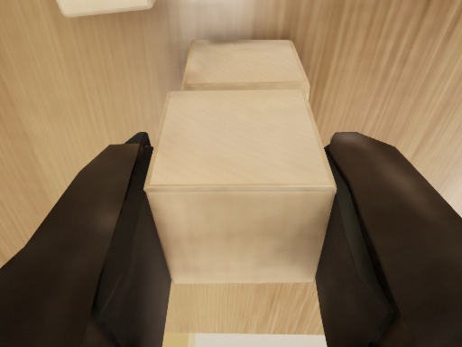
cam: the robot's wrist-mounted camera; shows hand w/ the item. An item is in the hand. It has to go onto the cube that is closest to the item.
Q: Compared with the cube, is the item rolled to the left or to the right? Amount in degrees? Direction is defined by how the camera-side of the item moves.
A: left, 0.4°

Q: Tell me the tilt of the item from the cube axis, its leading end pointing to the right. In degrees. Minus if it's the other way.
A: 0.8
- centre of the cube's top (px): (246, 136)
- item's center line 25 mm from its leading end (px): (240, 221)
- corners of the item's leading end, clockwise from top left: (166, 90), (308, 85), (295, 185), (184, 188)
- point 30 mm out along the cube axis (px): (252, 224)
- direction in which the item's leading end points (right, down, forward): [0.01, -0.67, 0.74]
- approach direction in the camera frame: [-0.01, -0.66, 0.75]
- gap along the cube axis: 5.7 mm
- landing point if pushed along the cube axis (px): (238, 130)
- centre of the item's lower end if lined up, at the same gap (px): (247, 149)
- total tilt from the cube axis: 1.0°
